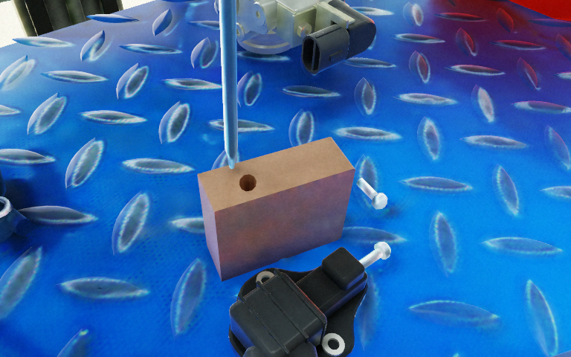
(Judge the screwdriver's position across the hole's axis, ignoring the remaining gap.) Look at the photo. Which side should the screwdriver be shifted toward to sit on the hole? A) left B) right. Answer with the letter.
B
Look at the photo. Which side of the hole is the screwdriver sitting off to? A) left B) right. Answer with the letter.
A
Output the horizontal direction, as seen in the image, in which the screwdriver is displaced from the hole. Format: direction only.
left
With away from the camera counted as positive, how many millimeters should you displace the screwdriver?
-7.4 mm
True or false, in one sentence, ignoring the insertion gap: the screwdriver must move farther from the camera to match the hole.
False, it must not move farther from the camera.
